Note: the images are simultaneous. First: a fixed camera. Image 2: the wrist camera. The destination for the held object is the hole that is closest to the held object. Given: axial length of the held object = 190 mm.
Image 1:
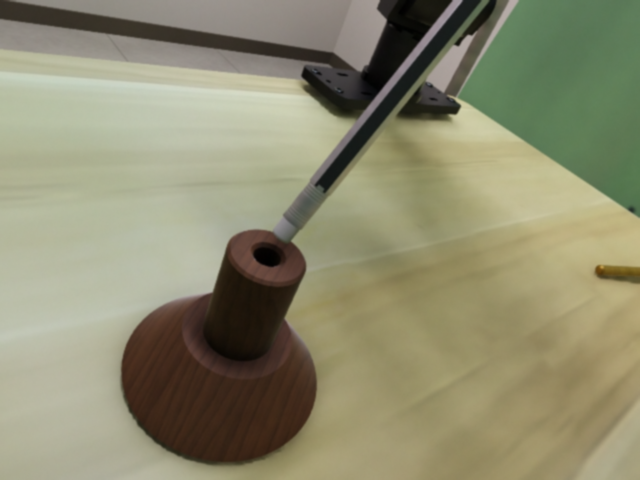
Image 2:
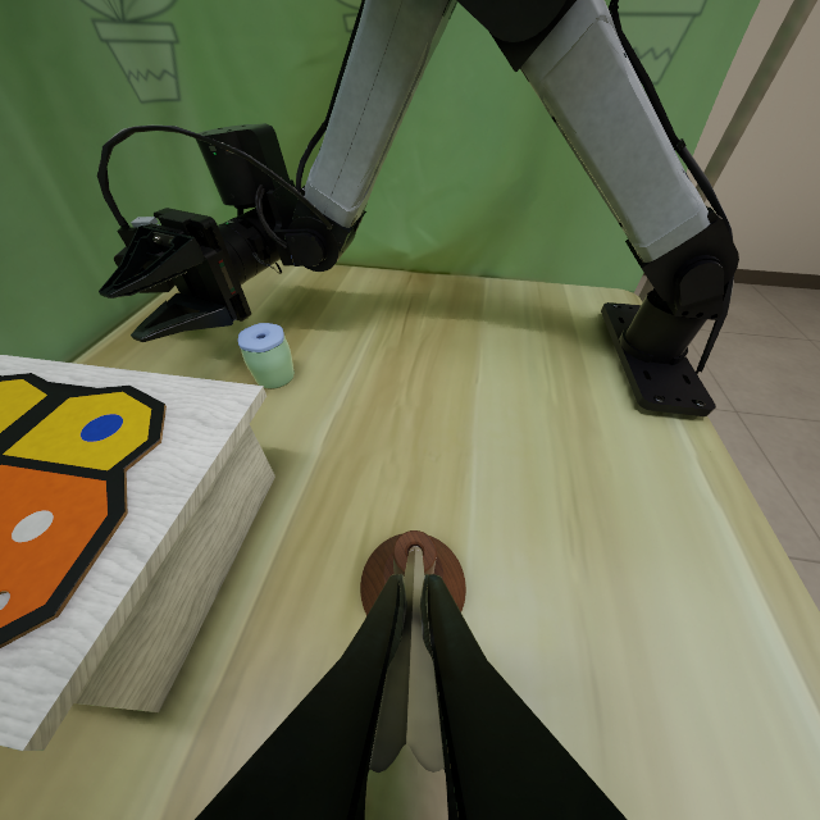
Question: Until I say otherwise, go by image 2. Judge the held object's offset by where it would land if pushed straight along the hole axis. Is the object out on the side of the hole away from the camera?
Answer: No
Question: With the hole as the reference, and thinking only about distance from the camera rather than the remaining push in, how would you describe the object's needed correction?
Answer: Further from the camera
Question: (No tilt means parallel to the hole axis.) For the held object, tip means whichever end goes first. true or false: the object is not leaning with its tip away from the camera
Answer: false
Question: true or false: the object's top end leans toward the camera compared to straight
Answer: true
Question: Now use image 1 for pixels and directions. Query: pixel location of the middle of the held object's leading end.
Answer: (279,237)
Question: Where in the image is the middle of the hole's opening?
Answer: (268,254)
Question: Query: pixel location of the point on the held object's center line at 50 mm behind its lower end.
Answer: (384,108)
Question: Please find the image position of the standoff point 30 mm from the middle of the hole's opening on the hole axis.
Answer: (298,175)
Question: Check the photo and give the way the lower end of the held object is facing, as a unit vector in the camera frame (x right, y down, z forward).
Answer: [-0.63, 0.76, 0.18]
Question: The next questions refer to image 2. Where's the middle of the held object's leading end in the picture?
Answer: (415,552)
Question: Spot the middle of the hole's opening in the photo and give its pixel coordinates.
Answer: (414,550)
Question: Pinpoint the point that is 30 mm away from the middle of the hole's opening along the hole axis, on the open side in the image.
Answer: (416,528)
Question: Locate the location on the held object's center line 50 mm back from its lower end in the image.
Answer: (415,566)
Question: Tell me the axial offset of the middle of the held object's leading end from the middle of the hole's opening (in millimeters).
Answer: 5.6 mm
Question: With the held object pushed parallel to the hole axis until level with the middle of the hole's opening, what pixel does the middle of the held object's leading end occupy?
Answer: (415,555)
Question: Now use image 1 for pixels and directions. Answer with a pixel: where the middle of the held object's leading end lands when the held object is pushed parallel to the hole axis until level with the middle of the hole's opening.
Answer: (274,251)
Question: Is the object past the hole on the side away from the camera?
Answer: Yes
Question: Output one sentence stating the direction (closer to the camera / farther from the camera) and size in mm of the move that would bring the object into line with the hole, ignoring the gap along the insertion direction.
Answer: Move it 2.5 mm closer to the camera.
